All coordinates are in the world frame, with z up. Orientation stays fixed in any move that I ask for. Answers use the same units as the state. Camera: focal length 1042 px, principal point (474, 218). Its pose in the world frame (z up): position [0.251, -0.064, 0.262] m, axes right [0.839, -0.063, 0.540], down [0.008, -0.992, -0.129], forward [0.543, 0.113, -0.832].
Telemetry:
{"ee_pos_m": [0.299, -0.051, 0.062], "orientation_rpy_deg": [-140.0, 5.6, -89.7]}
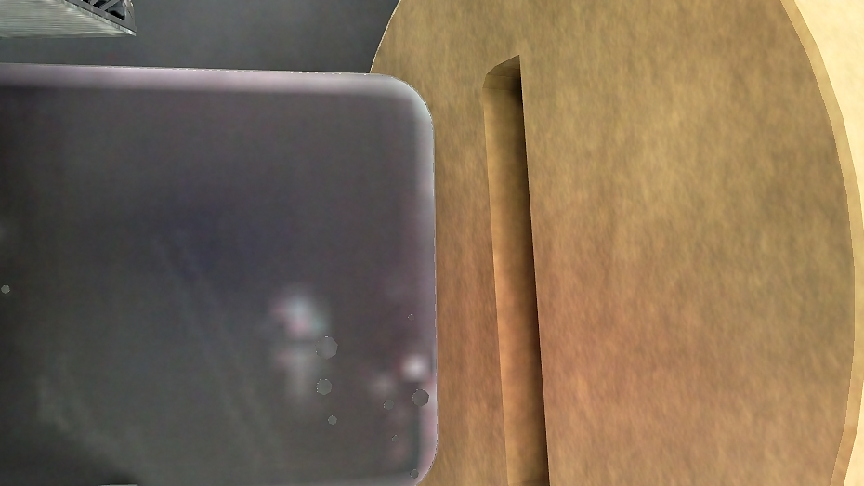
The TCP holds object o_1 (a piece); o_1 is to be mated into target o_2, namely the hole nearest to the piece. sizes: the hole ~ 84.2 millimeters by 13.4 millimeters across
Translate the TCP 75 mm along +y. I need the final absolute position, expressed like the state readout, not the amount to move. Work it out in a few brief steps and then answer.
Now at [0.299, -0.051, 0.062]
Move by [0.000, 0.075, 0.000]
x: 0.299 + 0.000 = 0.299
y: -0.051 + 0.075 = 0.024
z: 0.062 + 0.000 = 0.062
=> [0.299, 0.024, 0.062]
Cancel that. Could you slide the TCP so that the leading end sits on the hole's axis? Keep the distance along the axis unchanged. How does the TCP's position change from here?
[0.000, 0.000, 0.009]
